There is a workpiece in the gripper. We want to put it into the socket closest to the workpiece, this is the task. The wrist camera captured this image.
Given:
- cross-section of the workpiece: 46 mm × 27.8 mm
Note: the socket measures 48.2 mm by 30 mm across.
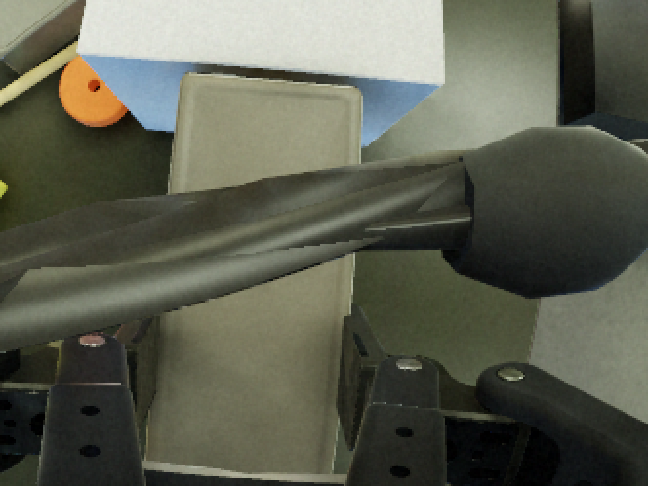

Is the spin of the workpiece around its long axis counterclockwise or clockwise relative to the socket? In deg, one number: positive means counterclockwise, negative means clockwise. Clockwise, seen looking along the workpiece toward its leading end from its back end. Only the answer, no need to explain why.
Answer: -1.4

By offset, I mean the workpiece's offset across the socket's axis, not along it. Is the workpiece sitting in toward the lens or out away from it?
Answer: in

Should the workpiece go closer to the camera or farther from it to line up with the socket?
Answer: Farther
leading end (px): (269, 93)
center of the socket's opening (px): (269, 92)
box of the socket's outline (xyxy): [184, 70, 358, 110]
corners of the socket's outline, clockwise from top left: (184, 70), (358, 85), (340, 110), (194, 98)
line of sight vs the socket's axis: 74.7°
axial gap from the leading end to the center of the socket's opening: 4.4 mm
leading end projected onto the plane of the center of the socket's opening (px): (270, 78)
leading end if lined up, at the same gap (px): (268, 106)
